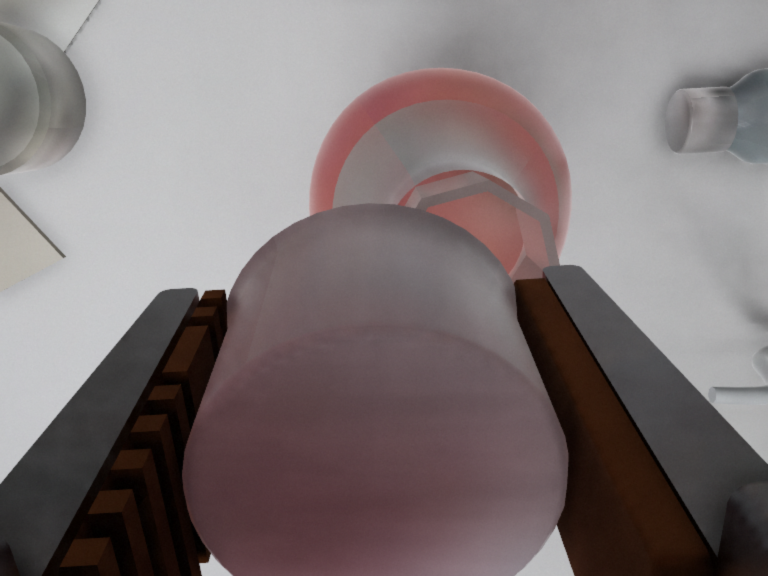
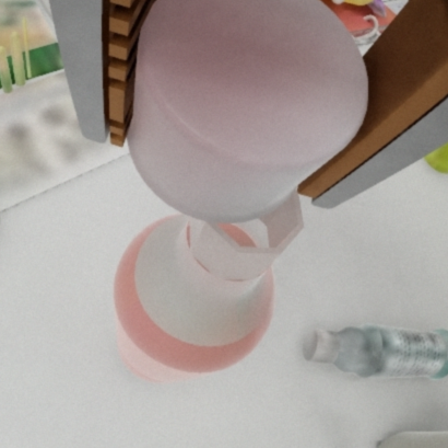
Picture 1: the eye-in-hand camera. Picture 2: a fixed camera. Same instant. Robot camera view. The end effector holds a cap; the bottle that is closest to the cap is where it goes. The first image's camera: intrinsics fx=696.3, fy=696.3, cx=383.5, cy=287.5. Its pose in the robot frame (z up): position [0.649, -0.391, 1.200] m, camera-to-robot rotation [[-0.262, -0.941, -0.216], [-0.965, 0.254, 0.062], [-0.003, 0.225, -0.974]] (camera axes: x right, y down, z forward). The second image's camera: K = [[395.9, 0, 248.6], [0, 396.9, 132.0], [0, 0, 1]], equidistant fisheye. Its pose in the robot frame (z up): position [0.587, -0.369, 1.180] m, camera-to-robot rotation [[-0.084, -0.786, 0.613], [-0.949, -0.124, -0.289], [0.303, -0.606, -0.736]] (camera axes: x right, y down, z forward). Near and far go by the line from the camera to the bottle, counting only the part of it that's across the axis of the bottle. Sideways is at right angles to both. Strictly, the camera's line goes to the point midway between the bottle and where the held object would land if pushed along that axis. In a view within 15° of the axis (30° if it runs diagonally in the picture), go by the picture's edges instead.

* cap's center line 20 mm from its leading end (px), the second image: (258, 60)
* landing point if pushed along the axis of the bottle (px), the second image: (193, 199)
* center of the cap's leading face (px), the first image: (374, 347)
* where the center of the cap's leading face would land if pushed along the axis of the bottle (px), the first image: (377, 292)
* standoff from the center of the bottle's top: 24.5 mm
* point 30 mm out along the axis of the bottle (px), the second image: (311, 121)
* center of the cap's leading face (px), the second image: (222, 129)
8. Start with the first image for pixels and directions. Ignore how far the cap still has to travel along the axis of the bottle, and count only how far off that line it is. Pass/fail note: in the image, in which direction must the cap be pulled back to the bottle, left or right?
Right
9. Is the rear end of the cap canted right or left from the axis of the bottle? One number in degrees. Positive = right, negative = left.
+2
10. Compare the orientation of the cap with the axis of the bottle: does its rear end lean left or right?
right
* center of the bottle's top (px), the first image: (474, 268)
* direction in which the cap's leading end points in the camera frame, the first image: [-0.02, -0.44, 0.90]
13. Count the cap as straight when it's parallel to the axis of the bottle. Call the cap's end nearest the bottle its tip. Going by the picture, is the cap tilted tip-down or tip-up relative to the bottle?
tip-up
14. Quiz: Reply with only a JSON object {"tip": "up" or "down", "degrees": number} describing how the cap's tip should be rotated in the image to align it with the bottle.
{"tip": "down", "degrees": 13}
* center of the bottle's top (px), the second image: (255, 205)
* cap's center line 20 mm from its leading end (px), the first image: (377, 477)
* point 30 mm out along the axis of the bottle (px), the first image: (513, 331)
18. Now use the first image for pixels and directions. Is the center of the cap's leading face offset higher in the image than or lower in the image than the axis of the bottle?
lower
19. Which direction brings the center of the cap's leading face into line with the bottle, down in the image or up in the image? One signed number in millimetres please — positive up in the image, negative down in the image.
+3.4
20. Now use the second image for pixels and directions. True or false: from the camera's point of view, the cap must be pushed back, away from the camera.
True
